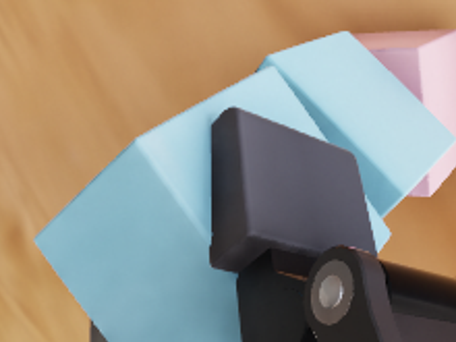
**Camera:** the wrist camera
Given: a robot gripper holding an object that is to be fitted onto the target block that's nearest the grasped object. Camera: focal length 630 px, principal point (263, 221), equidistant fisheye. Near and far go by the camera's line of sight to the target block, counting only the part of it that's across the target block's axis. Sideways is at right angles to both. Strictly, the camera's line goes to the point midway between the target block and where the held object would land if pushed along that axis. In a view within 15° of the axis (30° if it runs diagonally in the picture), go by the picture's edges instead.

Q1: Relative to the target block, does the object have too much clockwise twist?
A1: Yes.

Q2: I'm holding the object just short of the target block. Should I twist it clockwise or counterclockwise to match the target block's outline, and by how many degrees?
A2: Counterclockwise, 14 degrees.

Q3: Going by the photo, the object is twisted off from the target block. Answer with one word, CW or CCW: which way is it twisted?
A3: CW

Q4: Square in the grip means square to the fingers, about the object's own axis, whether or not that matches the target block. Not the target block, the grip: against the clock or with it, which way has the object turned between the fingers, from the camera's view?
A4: with

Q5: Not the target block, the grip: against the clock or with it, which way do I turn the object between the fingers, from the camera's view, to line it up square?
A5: against

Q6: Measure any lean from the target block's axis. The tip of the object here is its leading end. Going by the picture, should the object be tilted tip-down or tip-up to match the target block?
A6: tip-down

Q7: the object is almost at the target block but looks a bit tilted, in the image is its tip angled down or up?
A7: its tip is angled up.

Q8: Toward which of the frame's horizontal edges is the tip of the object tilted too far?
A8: Toward the top edge
